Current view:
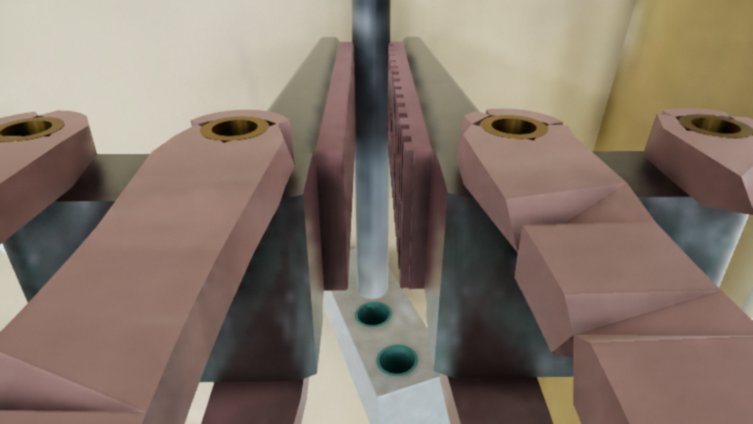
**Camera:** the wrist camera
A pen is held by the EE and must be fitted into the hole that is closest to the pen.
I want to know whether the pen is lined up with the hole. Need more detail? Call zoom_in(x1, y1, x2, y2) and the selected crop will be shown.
zoom_in(250, 190, 470, 410)
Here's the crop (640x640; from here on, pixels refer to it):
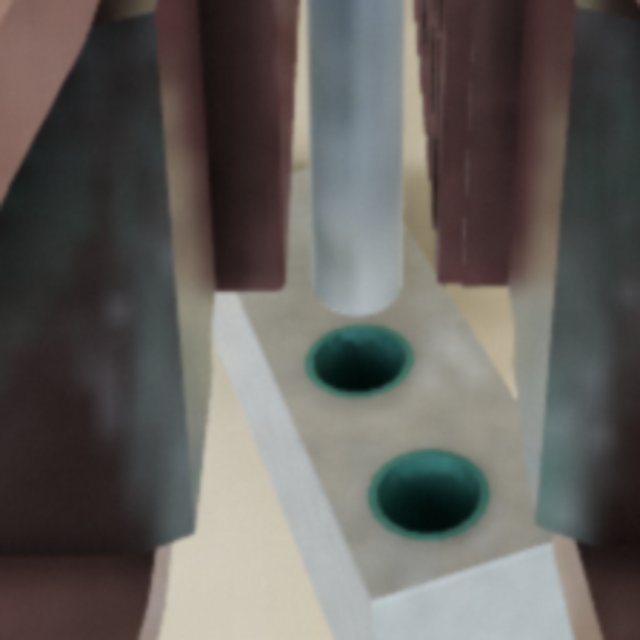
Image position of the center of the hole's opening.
[359, 359]
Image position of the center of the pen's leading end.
[357, 294]
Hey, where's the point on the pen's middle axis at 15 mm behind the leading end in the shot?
[356, 141]
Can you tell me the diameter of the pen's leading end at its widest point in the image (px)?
90
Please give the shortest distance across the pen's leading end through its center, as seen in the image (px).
51
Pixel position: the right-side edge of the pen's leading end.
[402, 293]
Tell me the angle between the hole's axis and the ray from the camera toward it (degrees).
49
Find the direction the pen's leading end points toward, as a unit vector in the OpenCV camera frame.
[0.00, 0.90, 0.43]
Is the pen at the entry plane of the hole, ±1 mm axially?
no
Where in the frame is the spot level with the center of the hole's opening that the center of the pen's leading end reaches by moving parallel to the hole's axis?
[365, 383]
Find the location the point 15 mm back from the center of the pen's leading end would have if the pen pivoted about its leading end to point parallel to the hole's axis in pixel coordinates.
[344, 150]
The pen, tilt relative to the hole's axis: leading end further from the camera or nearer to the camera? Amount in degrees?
4° nearer
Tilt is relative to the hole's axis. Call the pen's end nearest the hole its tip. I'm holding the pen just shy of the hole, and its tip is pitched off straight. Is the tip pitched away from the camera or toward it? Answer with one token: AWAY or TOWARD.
TOWARD
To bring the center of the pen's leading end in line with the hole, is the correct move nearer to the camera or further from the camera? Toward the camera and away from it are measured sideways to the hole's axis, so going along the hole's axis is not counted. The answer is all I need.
further
